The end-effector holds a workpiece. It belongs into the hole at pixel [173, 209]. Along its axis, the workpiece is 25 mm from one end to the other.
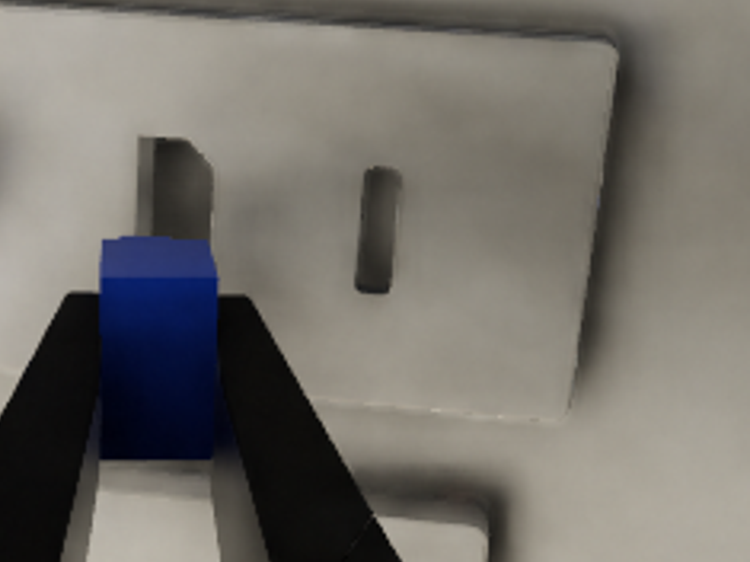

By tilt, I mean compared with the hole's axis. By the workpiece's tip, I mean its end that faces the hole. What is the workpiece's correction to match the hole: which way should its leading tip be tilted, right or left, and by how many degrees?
Right, 13 degrees

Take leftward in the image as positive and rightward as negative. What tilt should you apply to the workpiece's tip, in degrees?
-13°

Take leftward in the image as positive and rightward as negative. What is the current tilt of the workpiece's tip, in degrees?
13°

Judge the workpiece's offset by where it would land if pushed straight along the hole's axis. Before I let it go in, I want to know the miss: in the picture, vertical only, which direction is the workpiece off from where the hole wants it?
Down

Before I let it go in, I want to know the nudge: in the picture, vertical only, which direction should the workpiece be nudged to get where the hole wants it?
Up

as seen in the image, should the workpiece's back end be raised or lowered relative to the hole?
it should be raised.

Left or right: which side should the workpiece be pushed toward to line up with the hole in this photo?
right

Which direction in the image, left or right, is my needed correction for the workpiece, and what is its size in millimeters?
Right, 1.1 mm
